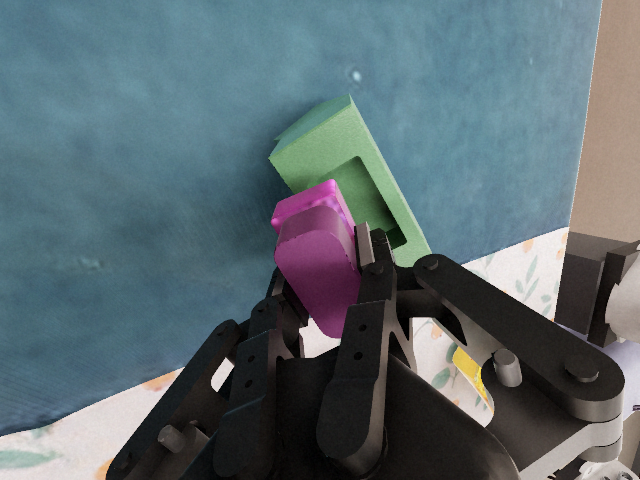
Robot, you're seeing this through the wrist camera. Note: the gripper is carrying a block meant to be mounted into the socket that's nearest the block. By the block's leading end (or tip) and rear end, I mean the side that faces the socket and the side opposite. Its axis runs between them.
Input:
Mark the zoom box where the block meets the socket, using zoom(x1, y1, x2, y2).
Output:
zoom(190, 60, 480, 350)
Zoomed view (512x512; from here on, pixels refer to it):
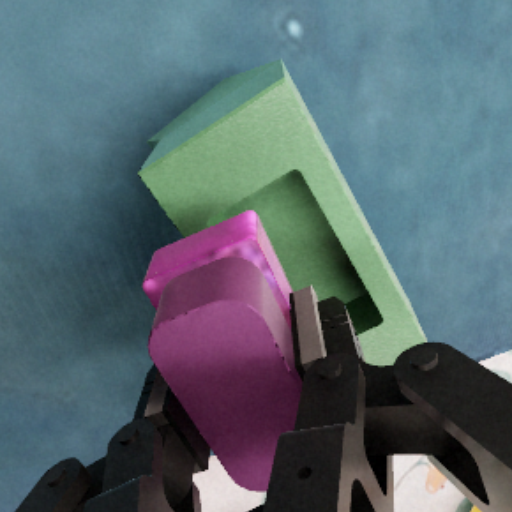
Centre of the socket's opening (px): [299, 274]
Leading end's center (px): [248, 318]
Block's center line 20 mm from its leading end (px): [247, 357]
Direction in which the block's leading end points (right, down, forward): [0.04, -0.53, 0.85]
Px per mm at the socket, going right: 2.9
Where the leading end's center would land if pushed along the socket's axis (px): [250, 278]
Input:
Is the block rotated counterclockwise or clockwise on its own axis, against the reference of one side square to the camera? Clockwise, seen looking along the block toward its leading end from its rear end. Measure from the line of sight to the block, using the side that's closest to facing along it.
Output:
Counterclockwise
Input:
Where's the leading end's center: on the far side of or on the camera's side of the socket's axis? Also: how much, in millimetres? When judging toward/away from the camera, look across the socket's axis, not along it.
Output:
1.1 mm to the far side
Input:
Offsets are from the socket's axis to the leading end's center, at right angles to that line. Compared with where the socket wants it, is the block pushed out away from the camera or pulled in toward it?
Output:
Pushed out
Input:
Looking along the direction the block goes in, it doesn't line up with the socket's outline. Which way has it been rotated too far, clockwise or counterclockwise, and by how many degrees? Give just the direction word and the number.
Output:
clockwise 7
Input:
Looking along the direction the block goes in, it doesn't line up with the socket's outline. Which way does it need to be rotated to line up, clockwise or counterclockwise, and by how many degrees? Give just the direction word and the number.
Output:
counterclockwise 7
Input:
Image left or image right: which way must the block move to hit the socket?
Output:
Image right
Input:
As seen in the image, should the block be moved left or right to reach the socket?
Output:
Right
